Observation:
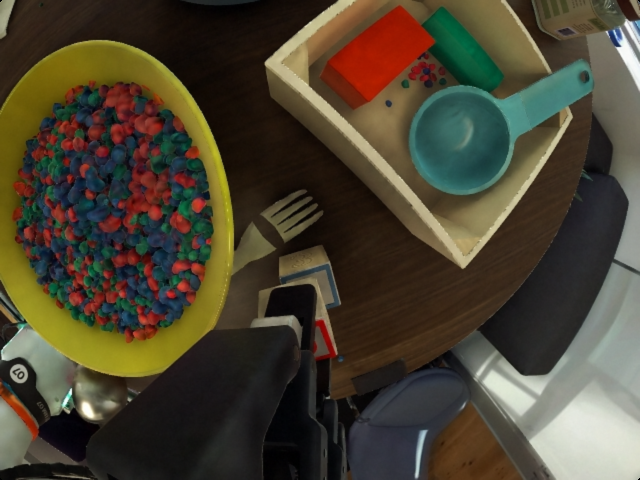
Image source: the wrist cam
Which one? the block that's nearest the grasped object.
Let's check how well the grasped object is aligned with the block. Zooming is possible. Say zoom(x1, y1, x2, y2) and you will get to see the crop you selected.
zoom(210, 190, 400, 380)
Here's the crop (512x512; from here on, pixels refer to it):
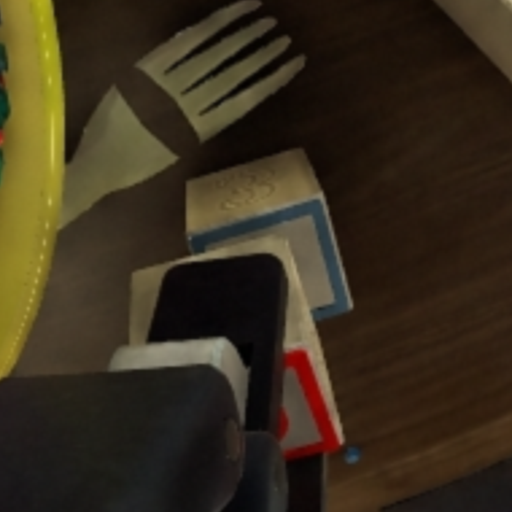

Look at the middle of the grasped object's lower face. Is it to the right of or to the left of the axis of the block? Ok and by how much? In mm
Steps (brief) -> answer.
Leading end at [228, 305], block at [272, 276]
Gap along the axis ≈ 10.1 mm
Pushed straight on, it lands at [226, 280]
Its miss has a component of 46.5 px to the left
Scale that way ≈ 4.74 px/mm
Offset = 46.5 / 4.74 = 9.8 mm
Final answer: left, 9.8 mm

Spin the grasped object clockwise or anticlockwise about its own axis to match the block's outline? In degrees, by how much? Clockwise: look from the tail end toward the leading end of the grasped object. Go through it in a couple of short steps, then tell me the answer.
Across its leading end, its midline runs from [157, 324] to [302, 285]
Matched to the block, that would run from [157, 323] to [302, 286]
So it's rolled about 1° anticlockwise
Final answer: clockwise, 1°

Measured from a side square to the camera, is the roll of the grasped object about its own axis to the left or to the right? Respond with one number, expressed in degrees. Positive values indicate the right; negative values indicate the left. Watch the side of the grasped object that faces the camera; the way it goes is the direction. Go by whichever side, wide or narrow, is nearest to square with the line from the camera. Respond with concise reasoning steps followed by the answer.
Across its leading end, its midline runs from [157, 324] to [302, 285]
Square to the camera, that would run from [153, 313] to [304, 297]
So it's rolled about 12° to the left
Final answer: -12

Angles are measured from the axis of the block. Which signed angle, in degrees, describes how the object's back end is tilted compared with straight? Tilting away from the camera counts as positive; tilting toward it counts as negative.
+12°

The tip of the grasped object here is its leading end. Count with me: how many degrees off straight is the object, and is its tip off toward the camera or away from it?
12 degrees, toward the camera.
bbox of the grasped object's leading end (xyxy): [129, 227, 318, 371]
